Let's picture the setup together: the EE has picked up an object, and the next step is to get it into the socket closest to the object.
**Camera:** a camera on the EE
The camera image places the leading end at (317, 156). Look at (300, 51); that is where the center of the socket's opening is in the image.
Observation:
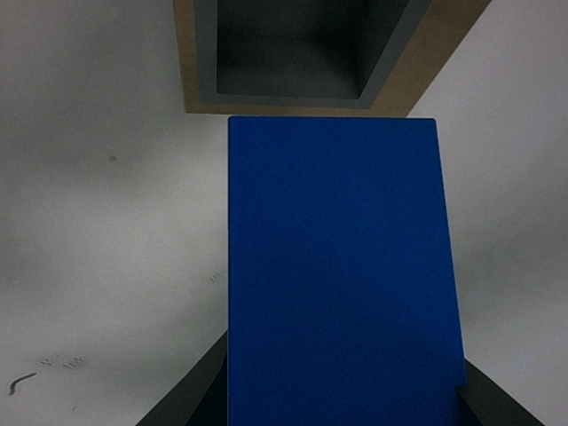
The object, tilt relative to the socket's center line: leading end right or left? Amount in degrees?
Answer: 1° right
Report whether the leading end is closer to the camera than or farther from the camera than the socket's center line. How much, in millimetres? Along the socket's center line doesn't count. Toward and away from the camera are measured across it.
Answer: 0.5 mm farther
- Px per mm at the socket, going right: 3.7
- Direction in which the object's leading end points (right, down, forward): [-0.03, -0.96, 0.26]
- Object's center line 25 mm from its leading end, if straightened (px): (323, 252)
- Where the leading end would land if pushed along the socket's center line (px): (311, 51)
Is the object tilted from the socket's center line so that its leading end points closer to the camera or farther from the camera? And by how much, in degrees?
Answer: 3° closer
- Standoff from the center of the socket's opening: 31.7 mm
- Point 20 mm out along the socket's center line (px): (304, 115)
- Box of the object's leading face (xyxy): [227, 114, 437, 185]
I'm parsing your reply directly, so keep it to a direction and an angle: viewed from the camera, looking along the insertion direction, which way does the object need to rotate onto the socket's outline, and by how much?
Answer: clockwise 3°
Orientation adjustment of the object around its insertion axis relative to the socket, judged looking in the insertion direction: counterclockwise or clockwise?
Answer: clockwise
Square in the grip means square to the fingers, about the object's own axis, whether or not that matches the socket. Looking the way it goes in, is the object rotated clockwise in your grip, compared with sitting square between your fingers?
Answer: Yes
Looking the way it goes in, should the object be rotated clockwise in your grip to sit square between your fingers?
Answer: No
